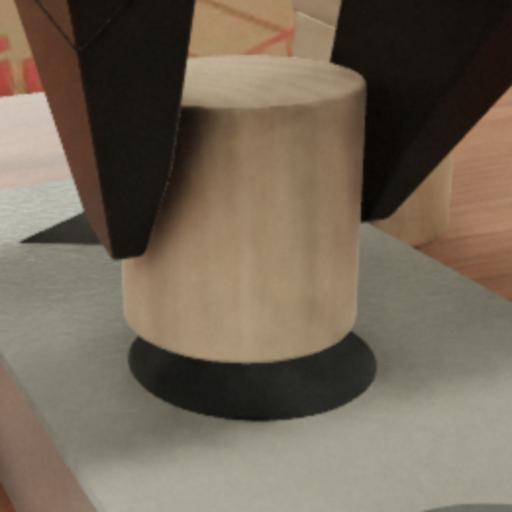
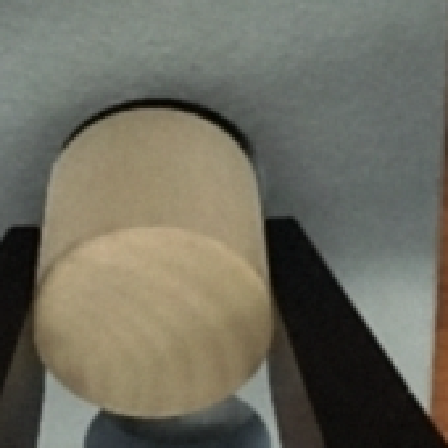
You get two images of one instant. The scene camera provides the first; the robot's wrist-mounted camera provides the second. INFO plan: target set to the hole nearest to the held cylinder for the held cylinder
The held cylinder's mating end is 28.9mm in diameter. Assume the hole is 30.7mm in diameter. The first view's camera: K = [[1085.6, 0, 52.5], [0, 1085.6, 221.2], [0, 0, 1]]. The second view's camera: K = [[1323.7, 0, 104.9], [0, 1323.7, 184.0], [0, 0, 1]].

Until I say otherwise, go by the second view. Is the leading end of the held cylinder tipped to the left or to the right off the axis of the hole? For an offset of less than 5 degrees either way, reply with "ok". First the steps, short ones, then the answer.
Leading end at [152, 197]
20 mm back along its center line: [152, 283]
If it were straight, that would be at [150, 284]
The difference has a component of 2.1 px to the right
At about 8.01 px/mm, that's 2.1 / 8.01 = 0.3 mm
Its tail end leans asin(0.3 / 20) = 1° that way, so its leading end points to the left
=> ok

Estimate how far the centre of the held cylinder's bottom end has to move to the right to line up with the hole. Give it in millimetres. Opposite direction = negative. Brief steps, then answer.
Leading end at [152, 197], hole at [157, 192]
Gap along the axis ≈ 5.1 mm
Pushed straight in, it lands at [153, 177]
Its miss has a component of 4.2 px to the left
Scale that way ≈ 7.07 px/mm
Offset = 4.2 / 7.07 = 0.6 mm
=> 0.6

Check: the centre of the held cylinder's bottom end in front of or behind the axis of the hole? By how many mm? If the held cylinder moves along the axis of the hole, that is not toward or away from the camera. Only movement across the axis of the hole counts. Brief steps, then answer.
The second view: leading end at [152, 197], hole at [157, 192]
The first view: leading end at [237, 312], hole at [249, 356]
Let g be the gap along the axis, d the offset away from the second view's camera, and s the offset to the right in the second view
s ≈ -0.6 mm
In the second view it looks 0.7 mm out along the axis: 0.54 g + 0.84 d = 0.7
In the first view it looks 5.5 mm out along the axis: 0.88 g - 0.43 d + 0.19 s = 5.5
Solving: g = 5.2 mm, d = -2.5 mm
=> in front, 2.5 mm
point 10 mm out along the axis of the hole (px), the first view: [250, 284]
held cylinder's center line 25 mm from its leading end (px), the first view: [240, 120]
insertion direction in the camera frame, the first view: [0.05, 0.93, 0.35]
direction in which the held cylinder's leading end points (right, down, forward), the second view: [0.03, -0.53, 0.85]
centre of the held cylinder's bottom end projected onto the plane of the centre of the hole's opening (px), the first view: [237, 348]
